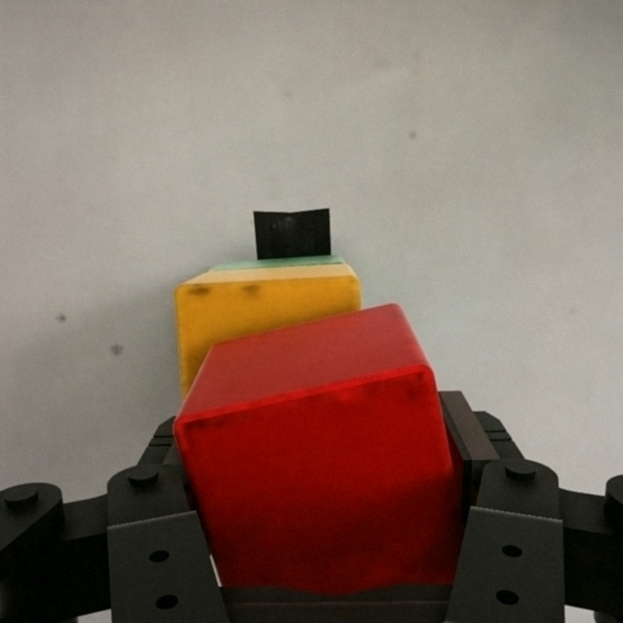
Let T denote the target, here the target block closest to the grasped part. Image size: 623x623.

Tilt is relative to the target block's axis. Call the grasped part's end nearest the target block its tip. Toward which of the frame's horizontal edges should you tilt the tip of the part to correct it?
Toward the bottom edge
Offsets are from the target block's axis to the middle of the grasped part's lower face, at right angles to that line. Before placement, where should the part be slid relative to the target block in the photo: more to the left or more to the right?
It should be slid more to the left.
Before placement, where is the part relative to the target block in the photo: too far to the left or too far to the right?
It's too far to the right.
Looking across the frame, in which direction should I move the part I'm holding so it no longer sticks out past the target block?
To the left.
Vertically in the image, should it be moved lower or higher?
Higher
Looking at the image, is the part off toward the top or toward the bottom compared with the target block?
It's off toward the bottom of the image.
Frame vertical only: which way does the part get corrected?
Toward the top
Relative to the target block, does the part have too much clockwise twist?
No.
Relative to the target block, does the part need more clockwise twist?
Yes.
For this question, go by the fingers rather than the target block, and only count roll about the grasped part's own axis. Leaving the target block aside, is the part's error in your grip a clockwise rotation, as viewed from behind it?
No
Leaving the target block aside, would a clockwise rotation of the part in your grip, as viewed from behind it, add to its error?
No
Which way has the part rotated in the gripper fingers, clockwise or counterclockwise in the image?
Counterclockwise
